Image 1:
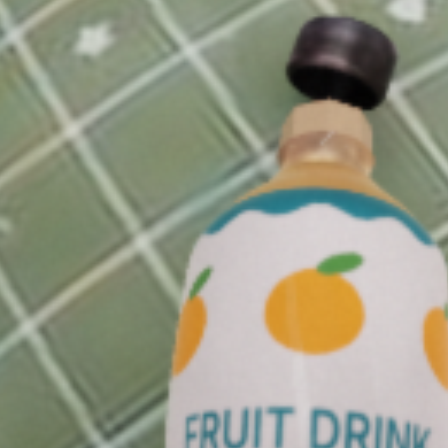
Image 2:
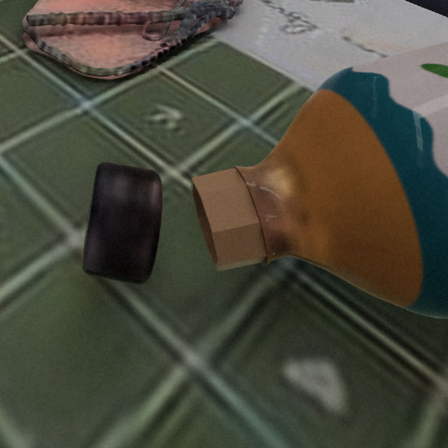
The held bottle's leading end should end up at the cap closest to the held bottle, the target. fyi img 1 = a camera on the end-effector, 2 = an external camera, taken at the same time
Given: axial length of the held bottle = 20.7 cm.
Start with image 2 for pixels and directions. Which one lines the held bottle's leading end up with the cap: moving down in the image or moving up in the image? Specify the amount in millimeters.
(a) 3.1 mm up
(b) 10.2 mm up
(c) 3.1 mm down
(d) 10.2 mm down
c
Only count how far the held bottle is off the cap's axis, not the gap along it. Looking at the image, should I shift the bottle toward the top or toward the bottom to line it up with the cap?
Shift it toward the bottom of the image.
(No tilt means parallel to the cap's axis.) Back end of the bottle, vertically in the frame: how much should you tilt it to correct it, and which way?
22°, down
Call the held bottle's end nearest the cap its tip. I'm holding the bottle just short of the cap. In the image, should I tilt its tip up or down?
Up
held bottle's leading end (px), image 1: (327, 128)
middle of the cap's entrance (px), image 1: (334, 89)
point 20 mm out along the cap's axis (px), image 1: (313, 150)
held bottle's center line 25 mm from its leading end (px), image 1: (322, 201)
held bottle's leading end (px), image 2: (204, 223)
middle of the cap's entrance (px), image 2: (152, 226)
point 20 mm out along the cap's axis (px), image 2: (228, 240)
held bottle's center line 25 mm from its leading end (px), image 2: (298, 203)
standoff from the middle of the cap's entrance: 13.2 mm
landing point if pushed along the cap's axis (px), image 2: (154, 214)
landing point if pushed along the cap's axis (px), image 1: (340, 87)
